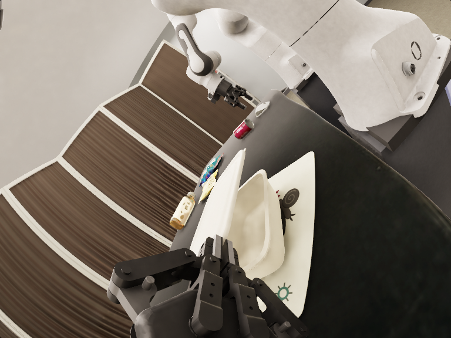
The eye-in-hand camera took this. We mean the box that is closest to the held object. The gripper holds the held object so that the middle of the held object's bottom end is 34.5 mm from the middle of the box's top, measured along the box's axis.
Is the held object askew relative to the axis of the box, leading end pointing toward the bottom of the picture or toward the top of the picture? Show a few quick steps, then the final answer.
Leading end at (217,210)
10 mm back along its center line: (210,207)
If it were straight, that would be at (211,206)
The difference has a component of 0.8 px toward the bottom of the picture
At about 0.73 px/mm, that's 0.8 / 0.73 = 1.1 mm
Its back end leans asin(1.1 / 10) = 6° that way, so its leading end points toward the top of the picture
So: Up

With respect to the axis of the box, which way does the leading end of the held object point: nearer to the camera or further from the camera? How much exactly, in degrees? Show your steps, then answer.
If it were straight, the held object would be seen about 73° from end-on
It's seen about 78° from end-on
Its back end leans 78 - 73 = 5° further from the camera, so its leading end points nearer to the camera
So: Nearer, 5 degrees

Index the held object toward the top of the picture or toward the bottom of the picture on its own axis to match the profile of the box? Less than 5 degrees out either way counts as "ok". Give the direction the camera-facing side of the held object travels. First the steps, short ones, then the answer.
Across its leading end, its midline runs from (198,272) to (229,169)
Matched to the box, that would run from (203,269) to (225,174)
So it's rolled about 8° toward the bottom of the picture
So: Up

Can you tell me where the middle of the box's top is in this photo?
(237,221)

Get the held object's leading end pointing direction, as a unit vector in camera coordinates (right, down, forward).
[0.86, 0.48, 0.15]

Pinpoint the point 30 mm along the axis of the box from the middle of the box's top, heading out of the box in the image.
(220,211)
